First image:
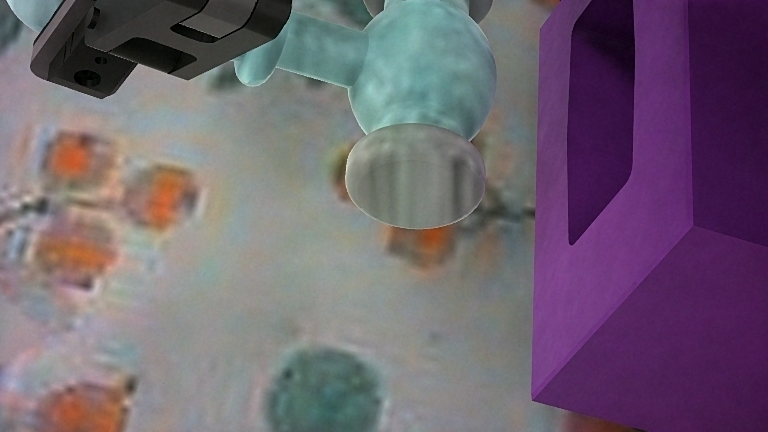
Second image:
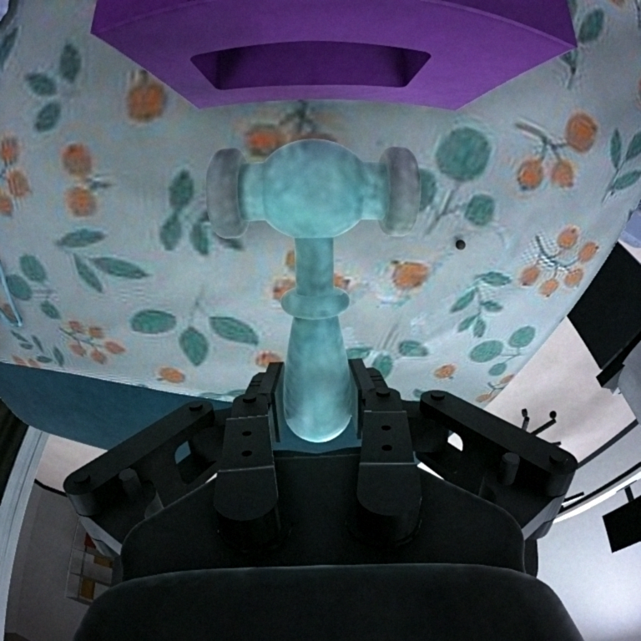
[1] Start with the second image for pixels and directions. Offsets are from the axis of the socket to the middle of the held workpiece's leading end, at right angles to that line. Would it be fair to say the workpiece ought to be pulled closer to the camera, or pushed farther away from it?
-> pulled
